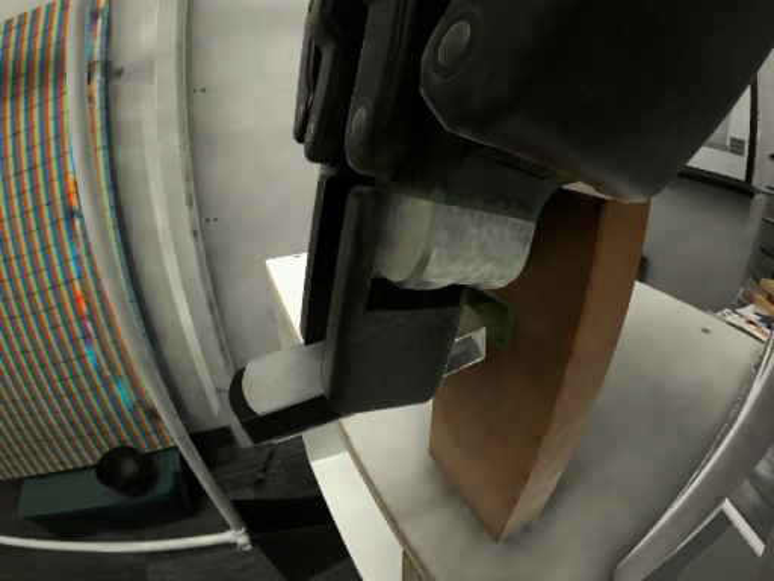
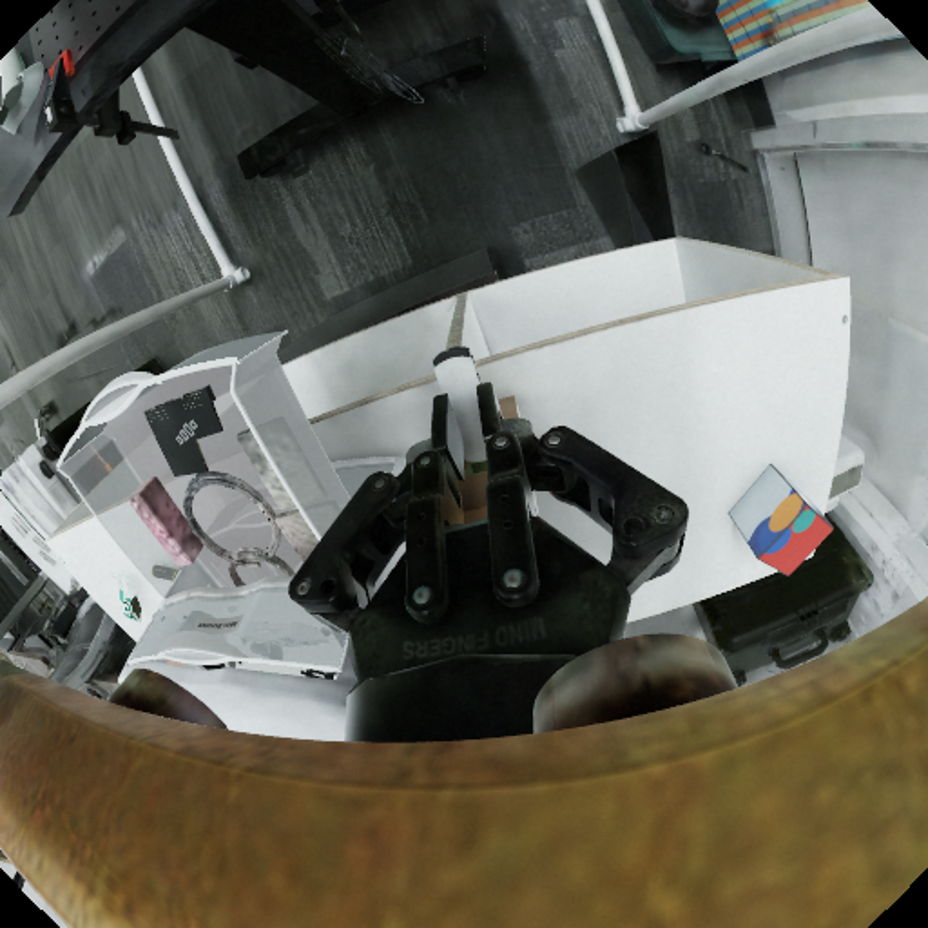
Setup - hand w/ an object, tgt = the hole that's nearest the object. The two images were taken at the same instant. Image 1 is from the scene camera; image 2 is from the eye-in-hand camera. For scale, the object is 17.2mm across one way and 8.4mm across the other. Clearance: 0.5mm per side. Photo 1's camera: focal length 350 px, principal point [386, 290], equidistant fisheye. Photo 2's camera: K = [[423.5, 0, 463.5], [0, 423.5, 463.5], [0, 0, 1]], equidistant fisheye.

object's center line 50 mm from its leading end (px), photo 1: [261, 399]
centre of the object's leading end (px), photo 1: [474, 319]
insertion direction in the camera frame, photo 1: [0.91, -0.19, 0.36]
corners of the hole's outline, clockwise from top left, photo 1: [459, 277], [508, 307], [502, 345], [456, 310]
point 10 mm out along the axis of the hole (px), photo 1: [444, 319]
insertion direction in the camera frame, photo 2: [0.30, 0.81, 0.51]
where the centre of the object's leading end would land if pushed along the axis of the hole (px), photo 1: [480, 317]
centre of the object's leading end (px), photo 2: [485, 460]
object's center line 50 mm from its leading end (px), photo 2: [453, 361]
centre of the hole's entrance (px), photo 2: [488, 464]
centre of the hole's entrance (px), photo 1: [479, 309]
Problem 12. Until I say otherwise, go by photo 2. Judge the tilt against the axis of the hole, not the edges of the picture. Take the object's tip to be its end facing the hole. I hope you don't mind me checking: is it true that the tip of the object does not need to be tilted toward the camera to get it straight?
Yes
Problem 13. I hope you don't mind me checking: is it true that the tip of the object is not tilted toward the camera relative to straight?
No
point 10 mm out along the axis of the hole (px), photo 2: [482, 447]
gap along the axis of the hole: 2 mm
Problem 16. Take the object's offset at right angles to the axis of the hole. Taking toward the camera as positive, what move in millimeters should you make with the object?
2 mm
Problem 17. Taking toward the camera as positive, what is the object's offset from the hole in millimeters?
-2 mm
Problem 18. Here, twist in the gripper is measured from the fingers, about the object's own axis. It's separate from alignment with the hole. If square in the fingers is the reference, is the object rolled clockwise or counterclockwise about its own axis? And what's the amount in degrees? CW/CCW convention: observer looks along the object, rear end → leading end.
0°
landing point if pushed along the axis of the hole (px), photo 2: [486, 463]
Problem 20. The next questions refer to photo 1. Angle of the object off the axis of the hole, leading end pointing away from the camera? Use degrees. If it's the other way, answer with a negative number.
-4
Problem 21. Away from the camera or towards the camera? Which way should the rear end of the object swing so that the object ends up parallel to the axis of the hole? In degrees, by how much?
towards, 4°
